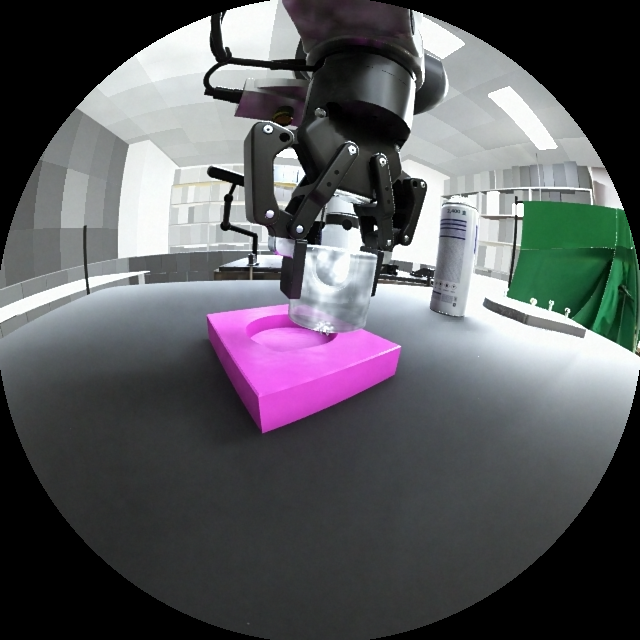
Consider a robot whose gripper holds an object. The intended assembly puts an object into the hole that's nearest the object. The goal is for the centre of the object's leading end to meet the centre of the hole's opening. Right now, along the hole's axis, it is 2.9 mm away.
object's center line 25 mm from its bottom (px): (330, 284)
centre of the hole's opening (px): (290, 329)
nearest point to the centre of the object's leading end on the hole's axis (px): (290, 325)
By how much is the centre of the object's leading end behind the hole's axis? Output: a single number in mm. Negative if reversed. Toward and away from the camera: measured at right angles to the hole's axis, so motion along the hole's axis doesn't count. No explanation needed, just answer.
21
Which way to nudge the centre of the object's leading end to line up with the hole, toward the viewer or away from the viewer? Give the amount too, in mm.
21 mm toward
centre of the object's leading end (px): (326, 317)
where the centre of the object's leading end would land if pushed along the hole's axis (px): (326, 321)
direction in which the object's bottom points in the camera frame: [-0.12, 0.93, 0.35]
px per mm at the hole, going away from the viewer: 0.6
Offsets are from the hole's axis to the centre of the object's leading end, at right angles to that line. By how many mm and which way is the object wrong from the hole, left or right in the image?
24 mm right
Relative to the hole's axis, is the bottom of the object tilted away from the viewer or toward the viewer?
away
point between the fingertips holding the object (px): (328, 299)
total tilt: 3.7°
